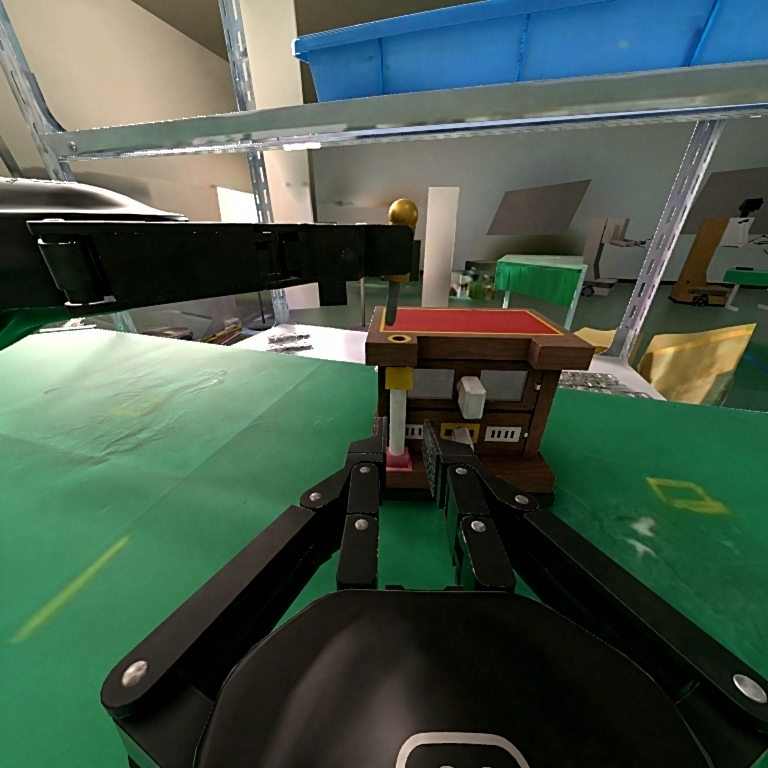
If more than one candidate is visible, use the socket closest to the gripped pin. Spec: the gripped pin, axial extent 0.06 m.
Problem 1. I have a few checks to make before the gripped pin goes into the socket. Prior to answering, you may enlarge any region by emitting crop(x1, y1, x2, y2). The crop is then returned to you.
crop(330, 260, 430, 360)
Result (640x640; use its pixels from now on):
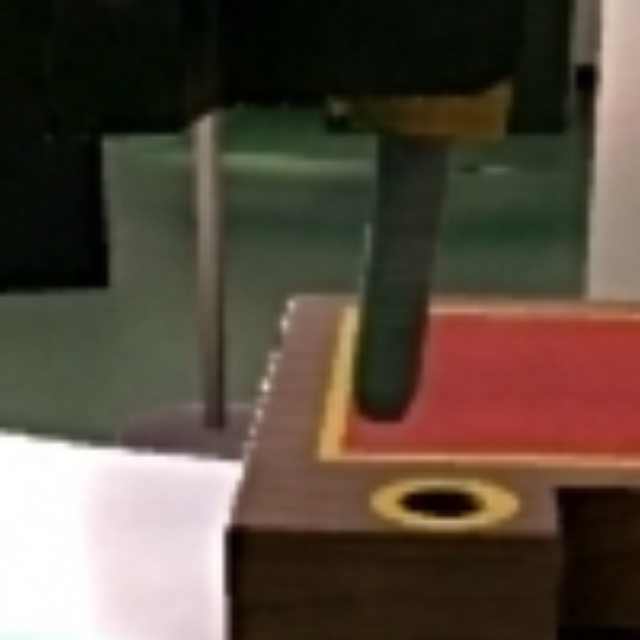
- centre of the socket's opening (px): (444, 502)
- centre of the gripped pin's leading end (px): (379, 418)
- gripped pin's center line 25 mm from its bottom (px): (419, 113)
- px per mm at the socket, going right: 11.3
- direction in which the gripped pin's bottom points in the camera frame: [-0.12, 0.89, 0.43]
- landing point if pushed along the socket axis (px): (378, 514)
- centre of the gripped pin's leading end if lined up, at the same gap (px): (447, 408)
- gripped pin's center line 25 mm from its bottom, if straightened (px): (384, 111)

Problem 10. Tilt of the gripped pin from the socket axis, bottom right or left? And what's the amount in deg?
left, 6.5 degrees

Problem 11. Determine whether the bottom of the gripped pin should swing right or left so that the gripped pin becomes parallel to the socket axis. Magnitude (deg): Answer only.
right, 6.5 degrees

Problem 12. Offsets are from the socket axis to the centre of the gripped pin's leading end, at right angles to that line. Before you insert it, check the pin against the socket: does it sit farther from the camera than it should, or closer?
Closer

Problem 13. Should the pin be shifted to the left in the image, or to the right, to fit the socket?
It should be shifted to the right.

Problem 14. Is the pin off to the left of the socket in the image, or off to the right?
It's off to the left.
